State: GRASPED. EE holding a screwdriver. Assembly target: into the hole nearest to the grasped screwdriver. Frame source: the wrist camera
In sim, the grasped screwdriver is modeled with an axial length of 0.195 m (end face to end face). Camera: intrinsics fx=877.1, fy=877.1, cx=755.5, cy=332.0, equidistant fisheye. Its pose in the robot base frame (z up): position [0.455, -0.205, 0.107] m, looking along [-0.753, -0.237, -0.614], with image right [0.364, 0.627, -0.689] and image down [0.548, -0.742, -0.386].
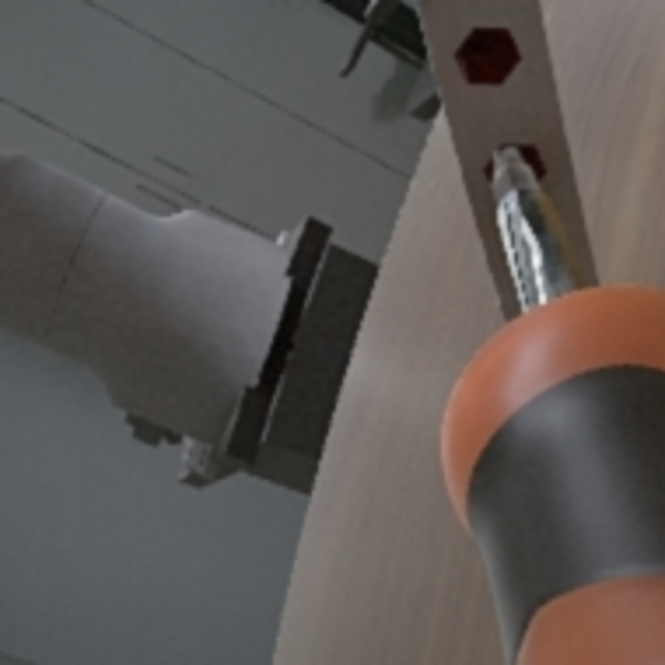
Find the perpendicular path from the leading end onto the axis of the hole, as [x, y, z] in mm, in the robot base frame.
[0.0, -2.7, -4.7]
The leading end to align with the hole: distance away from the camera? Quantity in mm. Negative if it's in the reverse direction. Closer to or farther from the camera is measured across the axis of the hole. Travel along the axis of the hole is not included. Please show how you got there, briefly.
Leading end at (504, 153), hole at (515, 170)
Gap along the axis ≈ 3.7 mm
Pushed straight in, it lands at (502, 145)
Its miss has a component of 28.1 px closer to the camera
Scale that way ≈ 5.21 px/mm
Offset = 28.1 / 5.21 = 5.4 mm
So: 5.4
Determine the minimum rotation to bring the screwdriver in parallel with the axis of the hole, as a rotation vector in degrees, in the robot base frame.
[0, 1, -1]
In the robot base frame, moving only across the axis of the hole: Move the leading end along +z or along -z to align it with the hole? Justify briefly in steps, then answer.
Move right ≈ 0.9 mm, along [0.00, 0.78, -0.63]
Move farther from the camera ≈ 5.4 mm, along [0.00, -0.63, -0.78]
z: 0.9 × -0.63 + 5.4 × -0.78 = -4.8 mm
So: -z
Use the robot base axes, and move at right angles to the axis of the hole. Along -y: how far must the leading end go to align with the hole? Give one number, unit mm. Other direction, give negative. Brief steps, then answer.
Move right ≈ 0.9 mm, along [0.00, 0.78, -0.63]
Move farther from the camera ≈ 5.4 mm, along [0.00, -0.63, -0.78]
y: 0.9 × 0.78 + 5.4 × -0.63 = -2.7 mm
So: 2.7
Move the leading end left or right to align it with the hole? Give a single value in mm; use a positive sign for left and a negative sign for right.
-0.9
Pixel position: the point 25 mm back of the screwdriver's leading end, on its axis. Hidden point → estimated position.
(525, 214)
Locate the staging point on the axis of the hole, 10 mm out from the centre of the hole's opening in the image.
(523, 194)
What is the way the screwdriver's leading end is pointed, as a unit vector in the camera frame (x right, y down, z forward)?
[-0.37, -0.53, 0.76]
